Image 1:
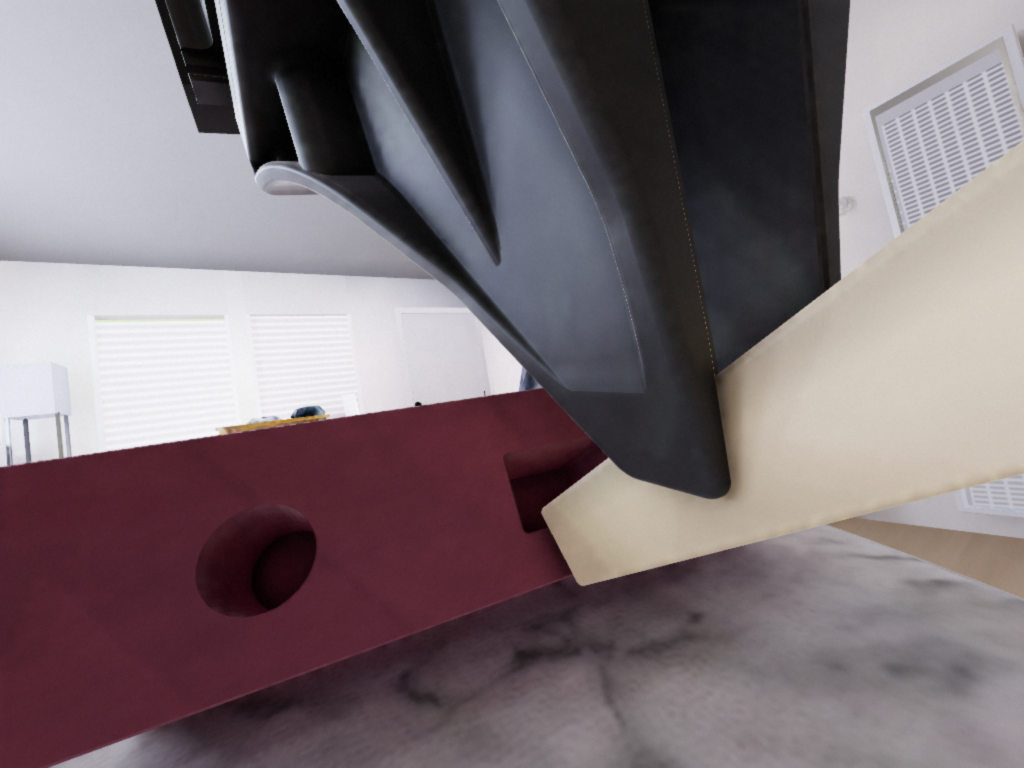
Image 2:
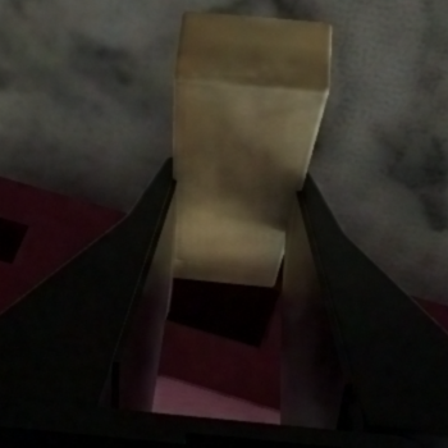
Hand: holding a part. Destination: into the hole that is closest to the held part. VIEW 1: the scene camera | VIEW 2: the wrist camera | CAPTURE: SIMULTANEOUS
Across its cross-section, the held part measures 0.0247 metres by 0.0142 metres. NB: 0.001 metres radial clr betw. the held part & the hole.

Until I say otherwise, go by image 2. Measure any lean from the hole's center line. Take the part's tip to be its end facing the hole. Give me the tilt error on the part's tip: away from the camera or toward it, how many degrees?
Away from the camera, 3°
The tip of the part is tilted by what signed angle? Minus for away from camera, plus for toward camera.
-3°
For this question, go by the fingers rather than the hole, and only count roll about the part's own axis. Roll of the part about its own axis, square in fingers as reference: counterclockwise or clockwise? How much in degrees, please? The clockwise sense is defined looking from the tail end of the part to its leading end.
1° clockwise
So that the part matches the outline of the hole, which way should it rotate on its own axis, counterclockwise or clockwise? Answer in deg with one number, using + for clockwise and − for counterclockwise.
+11
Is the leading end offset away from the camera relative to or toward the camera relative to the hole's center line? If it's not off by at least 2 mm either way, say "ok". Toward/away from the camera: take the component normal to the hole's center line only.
away
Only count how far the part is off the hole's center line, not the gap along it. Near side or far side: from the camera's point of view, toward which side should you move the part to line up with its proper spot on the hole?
Near side
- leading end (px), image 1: (606,518)
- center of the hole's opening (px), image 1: (570,478)
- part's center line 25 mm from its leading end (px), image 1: (694,473)
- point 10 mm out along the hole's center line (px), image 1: (591,463)
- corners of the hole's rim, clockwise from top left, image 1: (501,454), (607,431), (636,500), (524,534)
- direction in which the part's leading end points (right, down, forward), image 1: [-0.30, 0.53, 0.79]
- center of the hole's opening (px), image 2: (219,303)
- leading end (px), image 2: (224,257)
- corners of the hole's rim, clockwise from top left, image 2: (175,260), (280,290), (264,349), (156,316)
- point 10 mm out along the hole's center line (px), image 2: (224,284)
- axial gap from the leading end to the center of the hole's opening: 5 mm
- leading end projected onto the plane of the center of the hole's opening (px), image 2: (222,267)
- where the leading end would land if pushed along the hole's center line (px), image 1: (594,522)
